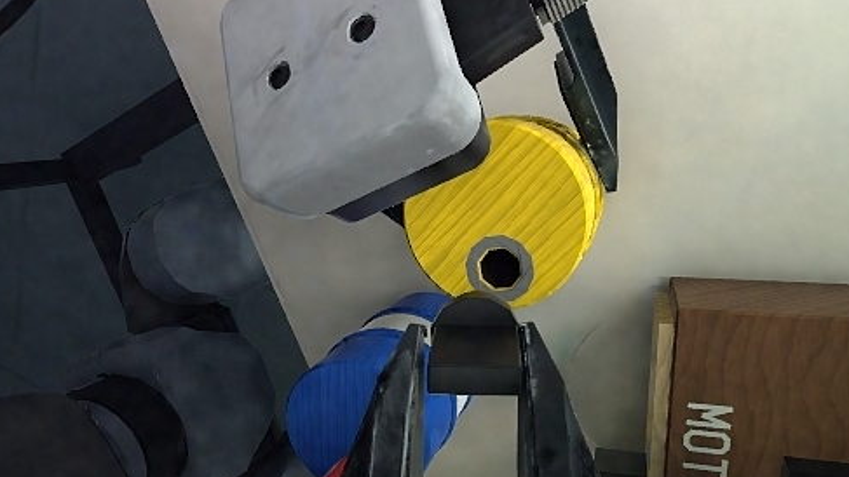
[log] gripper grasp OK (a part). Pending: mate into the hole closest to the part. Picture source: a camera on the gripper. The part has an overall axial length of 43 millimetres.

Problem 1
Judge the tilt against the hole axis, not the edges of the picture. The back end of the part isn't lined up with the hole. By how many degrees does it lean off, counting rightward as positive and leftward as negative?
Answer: +14°
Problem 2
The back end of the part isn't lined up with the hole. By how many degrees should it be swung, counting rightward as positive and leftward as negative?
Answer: -14°
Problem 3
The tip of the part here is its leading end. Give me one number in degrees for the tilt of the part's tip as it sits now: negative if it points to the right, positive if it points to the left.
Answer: +14°
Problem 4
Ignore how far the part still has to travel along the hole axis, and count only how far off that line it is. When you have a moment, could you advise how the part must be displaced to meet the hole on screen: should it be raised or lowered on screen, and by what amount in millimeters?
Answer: Raised, 4 mm
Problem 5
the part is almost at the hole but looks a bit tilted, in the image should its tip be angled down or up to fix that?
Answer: its tip should be angled down.
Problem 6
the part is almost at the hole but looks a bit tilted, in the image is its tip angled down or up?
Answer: its tip is angled up.
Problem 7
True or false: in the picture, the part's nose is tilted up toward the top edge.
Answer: True
